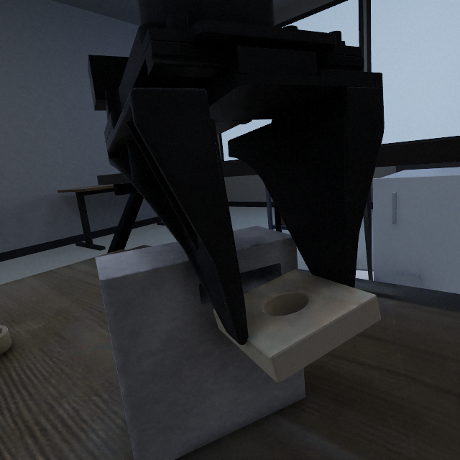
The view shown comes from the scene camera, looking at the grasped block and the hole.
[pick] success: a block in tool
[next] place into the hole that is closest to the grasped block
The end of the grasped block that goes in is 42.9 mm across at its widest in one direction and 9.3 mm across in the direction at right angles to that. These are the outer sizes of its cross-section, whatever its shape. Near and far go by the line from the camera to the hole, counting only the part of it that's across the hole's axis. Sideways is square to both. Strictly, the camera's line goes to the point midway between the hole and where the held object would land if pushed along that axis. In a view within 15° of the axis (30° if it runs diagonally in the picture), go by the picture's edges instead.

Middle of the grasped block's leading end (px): x=258, y=296
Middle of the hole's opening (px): x=242, y=282
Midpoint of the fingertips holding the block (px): x=289, y=319
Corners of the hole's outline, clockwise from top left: x=198, y=283, x=280, y=262, x=282, y=281, x=201, y=304
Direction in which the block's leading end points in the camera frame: [-0.40, -0.08, 0.91]

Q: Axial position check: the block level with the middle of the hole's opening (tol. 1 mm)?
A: No
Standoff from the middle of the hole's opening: 14 mm
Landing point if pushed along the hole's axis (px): x=243, y=286

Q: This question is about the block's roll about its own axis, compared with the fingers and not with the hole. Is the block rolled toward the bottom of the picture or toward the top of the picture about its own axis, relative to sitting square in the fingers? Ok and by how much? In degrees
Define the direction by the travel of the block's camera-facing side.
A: 11 deg down

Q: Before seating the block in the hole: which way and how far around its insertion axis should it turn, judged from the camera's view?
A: clockwise 10°

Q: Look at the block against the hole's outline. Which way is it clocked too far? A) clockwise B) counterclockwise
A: B

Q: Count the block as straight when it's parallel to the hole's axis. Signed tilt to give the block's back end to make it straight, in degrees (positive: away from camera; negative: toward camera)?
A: +3°

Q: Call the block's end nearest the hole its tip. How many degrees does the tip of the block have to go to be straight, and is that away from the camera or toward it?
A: 3°, toward the camera
